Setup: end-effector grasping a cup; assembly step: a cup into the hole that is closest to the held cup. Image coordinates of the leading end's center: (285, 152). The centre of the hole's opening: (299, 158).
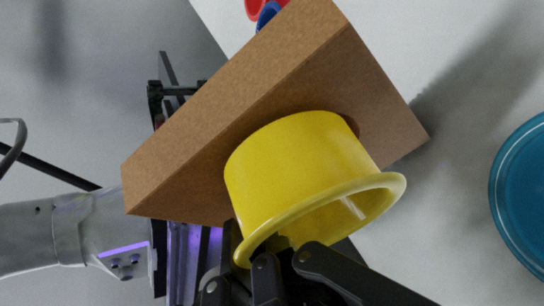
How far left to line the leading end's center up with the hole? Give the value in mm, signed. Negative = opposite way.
-6.0
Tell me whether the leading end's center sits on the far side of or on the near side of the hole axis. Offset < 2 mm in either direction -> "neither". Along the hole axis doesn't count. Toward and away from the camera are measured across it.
near side
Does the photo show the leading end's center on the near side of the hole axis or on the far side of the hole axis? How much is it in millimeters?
near side, 19.8 mm
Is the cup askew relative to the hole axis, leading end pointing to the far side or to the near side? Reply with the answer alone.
near side
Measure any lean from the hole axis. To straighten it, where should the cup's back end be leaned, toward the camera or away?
It should be leaned toward the camera.
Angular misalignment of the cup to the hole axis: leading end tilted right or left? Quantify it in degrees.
left, 1.8 degrees
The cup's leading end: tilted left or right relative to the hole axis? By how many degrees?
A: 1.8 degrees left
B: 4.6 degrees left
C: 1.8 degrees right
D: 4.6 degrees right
A
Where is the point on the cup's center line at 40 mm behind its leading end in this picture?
(318, 219)
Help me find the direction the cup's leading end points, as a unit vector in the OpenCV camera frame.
[-0.38, -0.79, 0.48]
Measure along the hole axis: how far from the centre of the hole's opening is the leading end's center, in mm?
4.0 mm
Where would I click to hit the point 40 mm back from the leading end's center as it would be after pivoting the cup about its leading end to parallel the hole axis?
(315, 218)
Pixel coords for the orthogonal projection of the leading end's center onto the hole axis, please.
(302, 164)
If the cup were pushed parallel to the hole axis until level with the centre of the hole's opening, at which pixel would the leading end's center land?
(282, 147)
